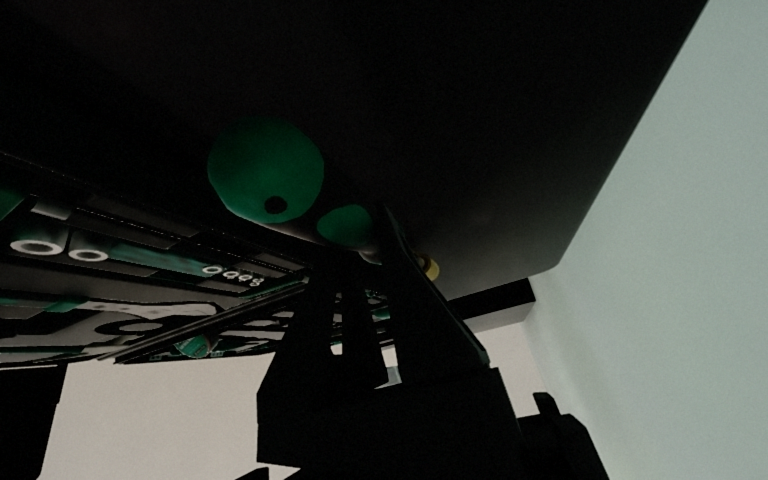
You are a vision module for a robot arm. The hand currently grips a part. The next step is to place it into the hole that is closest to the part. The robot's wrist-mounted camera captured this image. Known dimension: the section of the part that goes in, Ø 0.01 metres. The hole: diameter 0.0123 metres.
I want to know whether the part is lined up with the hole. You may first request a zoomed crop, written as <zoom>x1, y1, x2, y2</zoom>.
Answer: <zoom>380, 220, 480, 320</zoom>
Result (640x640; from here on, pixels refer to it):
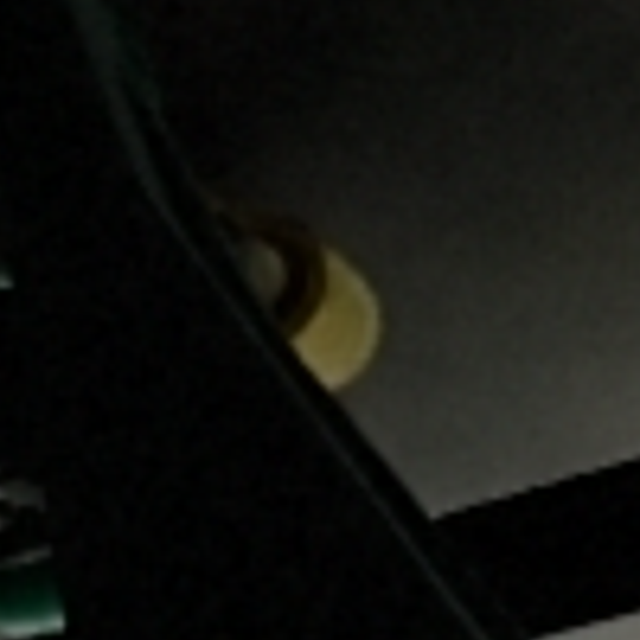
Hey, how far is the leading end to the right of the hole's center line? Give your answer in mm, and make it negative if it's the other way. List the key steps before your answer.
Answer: Leading end at [250, 277], hole at [256, 280]
Gap along the axis ≈ 6.9 mm
Pushed straight in, it lands at [264, 287]
Its miss has a component of 7.4 px to the right
Scale that way ≈ 6.74 px/mm
Offset = 7.4 / 6.74 = 1.1 mm
Final answer: 1.1
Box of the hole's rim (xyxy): [215, 239, 298, 322]
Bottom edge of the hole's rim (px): [258, 322]
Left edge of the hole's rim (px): [215, 284]
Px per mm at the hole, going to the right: 6.7
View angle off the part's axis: 13°
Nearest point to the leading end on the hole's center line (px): [242, 269]
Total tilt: 8°
